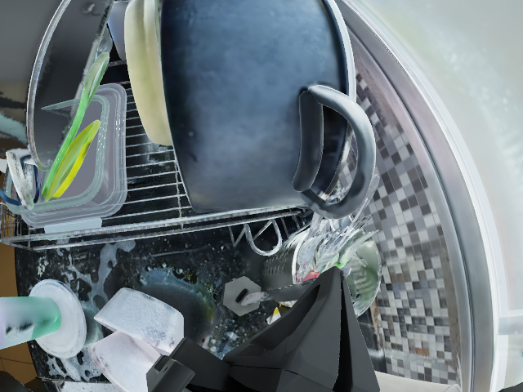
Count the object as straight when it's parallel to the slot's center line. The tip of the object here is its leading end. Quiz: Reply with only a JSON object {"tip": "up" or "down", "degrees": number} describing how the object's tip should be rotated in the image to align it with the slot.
{"tip": "up", "degrees": 8}
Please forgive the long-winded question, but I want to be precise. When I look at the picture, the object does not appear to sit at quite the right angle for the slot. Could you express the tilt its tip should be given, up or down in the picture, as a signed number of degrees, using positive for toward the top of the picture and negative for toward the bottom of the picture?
+8°
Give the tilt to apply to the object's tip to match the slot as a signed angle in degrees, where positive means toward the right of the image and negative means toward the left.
+5°
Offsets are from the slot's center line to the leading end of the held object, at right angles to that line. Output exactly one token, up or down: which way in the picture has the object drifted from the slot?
down
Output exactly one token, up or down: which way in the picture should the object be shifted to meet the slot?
up
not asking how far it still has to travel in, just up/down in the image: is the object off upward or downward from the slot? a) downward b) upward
a
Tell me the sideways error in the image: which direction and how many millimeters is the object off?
Right, 2 mm
